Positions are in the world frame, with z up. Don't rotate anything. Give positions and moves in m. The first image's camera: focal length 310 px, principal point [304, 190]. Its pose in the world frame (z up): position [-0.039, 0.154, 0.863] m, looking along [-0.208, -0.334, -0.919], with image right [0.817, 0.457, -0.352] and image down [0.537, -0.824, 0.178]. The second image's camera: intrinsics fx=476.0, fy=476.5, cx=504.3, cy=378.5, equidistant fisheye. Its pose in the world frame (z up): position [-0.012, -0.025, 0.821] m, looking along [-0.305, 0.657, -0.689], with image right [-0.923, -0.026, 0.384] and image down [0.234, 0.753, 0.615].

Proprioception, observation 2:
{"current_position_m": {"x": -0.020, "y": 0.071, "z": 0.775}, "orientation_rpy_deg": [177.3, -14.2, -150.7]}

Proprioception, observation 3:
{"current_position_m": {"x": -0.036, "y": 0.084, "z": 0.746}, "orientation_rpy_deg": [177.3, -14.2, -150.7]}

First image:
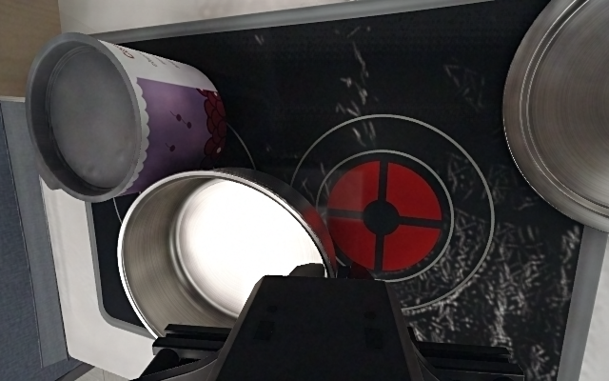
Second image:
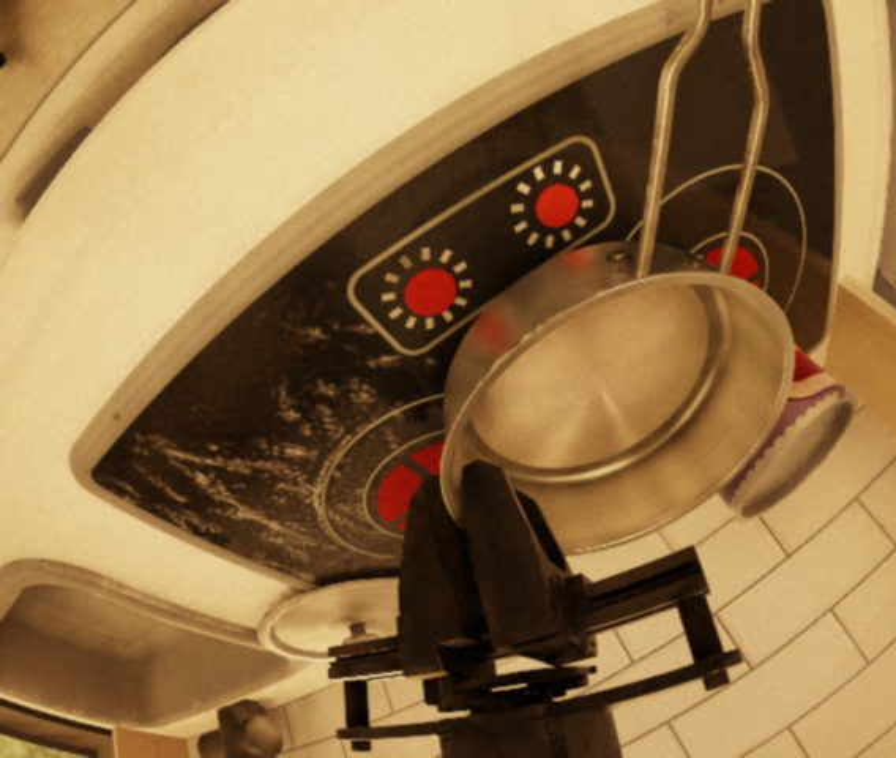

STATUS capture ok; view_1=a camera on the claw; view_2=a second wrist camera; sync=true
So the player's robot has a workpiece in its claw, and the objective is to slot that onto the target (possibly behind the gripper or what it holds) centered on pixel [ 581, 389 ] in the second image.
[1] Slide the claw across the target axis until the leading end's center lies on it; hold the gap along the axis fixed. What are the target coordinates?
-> {"x": -0.041, "y": 0.100, "z": 0.746}
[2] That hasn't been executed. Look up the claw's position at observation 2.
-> {"x": -0.020, "y": 0.071, "z": 0.775}
